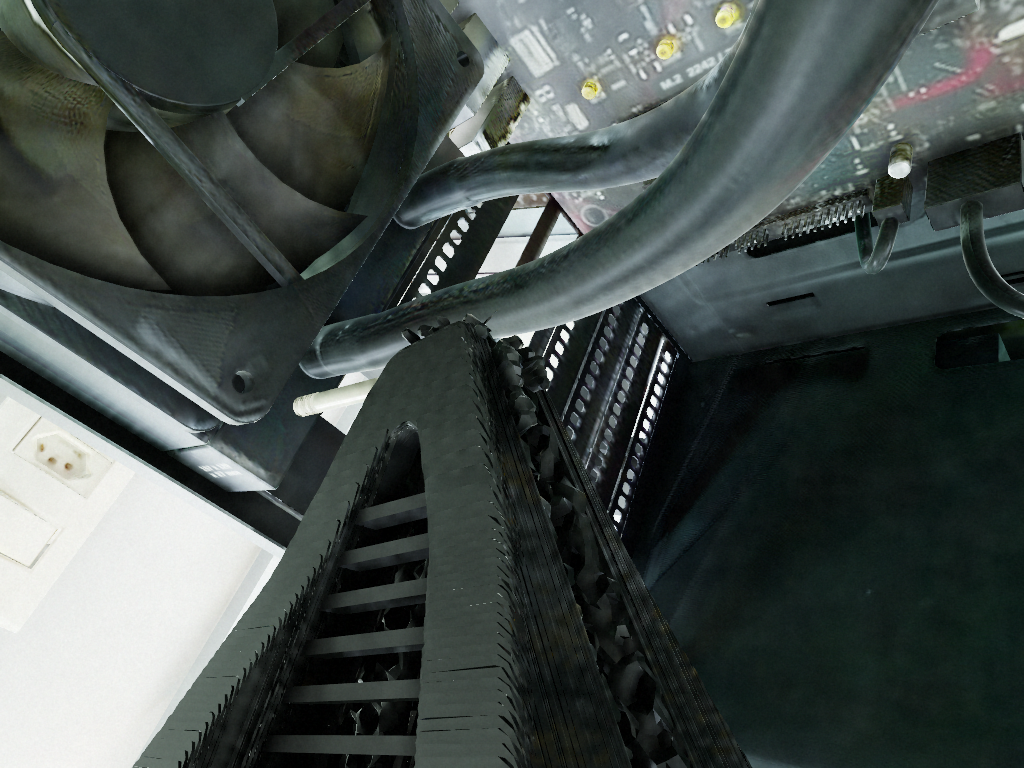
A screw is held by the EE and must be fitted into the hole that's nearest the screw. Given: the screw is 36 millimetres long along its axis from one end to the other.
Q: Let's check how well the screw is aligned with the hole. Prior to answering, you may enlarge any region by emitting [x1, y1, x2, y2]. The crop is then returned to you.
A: [200, 340, 430, 570]
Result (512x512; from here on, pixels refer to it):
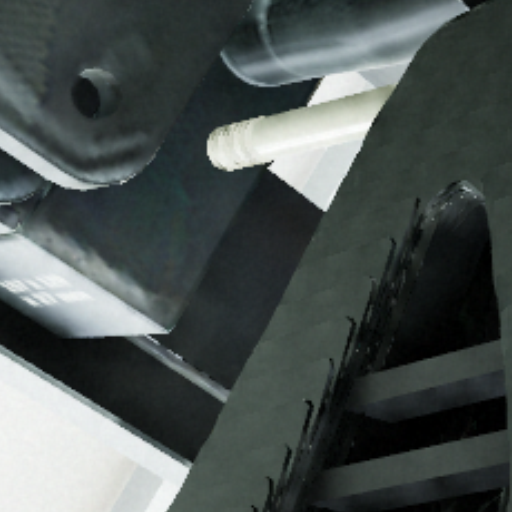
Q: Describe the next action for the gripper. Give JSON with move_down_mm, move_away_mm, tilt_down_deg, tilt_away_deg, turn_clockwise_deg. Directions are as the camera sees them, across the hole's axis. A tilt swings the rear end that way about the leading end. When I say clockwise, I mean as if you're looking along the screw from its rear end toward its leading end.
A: {"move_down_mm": -7.0, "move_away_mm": -1.7, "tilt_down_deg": 0, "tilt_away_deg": -1, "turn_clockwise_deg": 0}
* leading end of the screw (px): (223, 149)
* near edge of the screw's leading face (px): (204, 155)
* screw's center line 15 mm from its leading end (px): (329, 123)
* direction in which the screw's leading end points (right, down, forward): [-0.71, 0.15, 0.69]
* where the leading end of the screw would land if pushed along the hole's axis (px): (139, 168)
